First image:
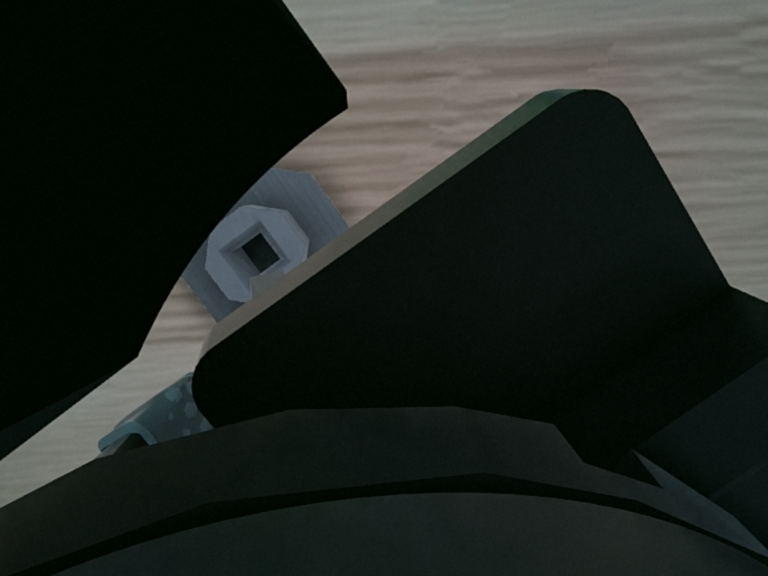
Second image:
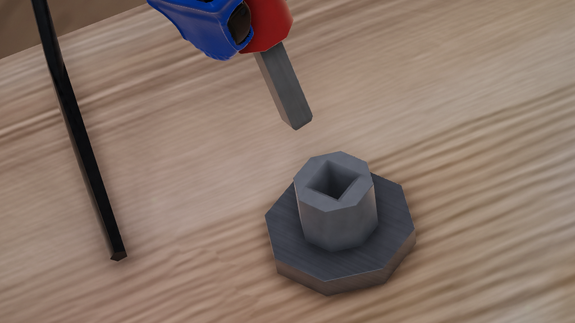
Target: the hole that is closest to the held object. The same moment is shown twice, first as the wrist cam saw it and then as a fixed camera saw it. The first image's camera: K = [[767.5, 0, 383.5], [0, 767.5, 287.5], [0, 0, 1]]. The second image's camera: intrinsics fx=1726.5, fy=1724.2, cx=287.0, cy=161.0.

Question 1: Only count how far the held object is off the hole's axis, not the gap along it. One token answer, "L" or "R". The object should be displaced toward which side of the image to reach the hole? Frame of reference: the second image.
R

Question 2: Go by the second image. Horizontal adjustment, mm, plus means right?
7.5 mm

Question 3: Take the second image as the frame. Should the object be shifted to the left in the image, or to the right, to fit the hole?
It should be shifted to the right.

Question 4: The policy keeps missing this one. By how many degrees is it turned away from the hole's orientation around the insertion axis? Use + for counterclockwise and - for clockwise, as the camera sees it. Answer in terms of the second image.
-23°

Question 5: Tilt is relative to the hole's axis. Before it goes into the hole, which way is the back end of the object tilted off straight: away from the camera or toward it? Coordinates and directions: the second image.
The back end is tilted 11° away from the camera.

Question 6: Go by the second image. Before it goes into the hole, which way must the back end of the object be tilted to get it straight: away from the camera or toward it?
The back end must be tilted 11° toward the camera.

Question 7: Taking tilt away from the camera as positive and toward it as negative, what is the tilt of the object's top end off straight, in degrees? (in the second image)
+11°

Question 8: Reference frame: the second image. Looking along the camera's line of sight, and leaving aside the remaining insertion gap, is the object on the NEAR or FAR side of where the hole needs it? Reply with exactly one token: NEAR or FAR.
FAR

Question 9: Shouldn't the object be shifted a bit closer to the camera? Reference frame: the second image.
Yes

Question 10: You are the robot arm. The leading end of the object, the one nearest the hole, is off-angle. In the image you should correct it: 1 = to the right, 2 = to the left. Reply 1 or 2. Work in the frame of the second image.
2

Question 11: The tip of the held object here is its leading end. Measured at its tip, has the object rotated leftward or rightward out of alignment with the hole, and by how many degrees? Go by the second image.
Rightward, 12°

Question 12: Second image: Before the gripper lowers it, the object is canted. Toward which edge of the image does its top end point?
Left
